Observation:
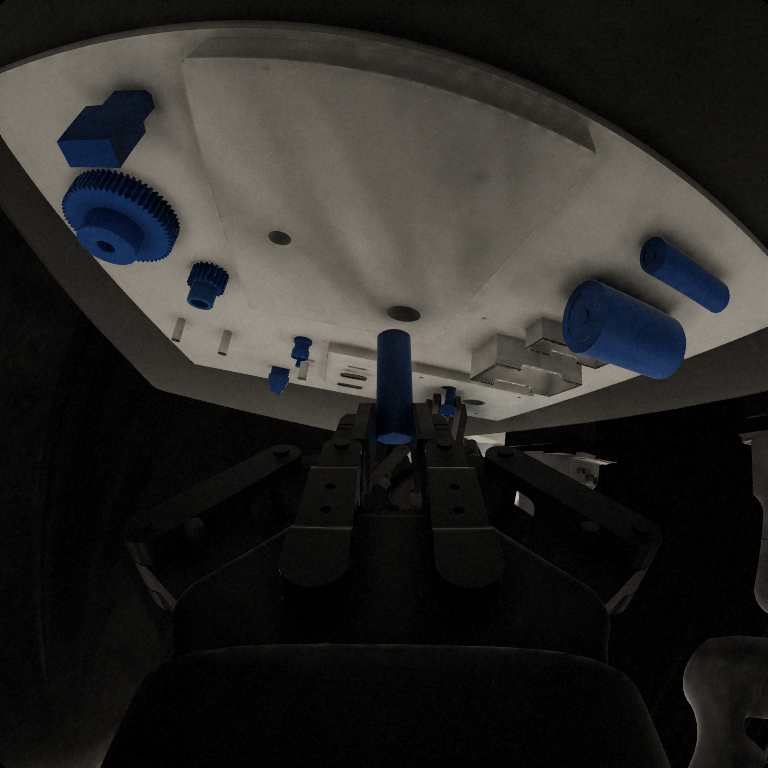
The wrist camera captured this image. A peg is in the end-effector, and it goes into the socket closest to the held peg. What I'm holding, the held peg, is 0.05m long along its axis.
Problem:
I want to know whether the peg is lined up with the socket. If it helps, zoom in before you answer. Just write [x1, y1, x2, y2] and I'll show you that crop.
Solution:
[280, 240, 470, 430]
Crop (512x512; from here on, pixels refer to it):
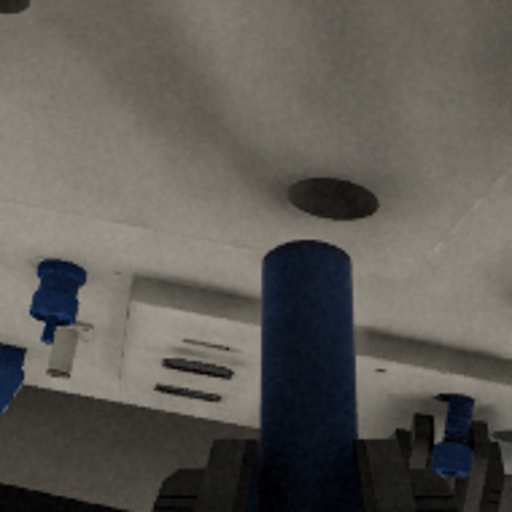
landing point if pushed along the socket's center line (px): (316, 198)
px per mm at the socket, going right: 5.5
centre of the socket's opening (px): (332, 200)
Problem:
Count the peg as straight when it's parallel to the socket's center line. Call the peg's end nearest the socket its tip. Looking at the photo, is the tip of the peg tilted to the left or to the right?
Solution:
To the left.
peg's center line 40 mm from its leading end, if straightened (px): (273, 484)
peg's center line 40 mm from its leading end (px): (307, 476)
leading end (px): (306, 262)
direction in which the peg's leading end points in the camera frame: [0.01, -0.91, 0.42]
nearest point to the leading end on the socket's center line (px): (323, 264)
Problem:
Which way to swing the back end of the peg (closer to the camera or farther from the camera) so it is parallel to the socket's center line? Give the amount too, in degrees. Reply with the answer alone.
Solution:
farther, 10 degrees
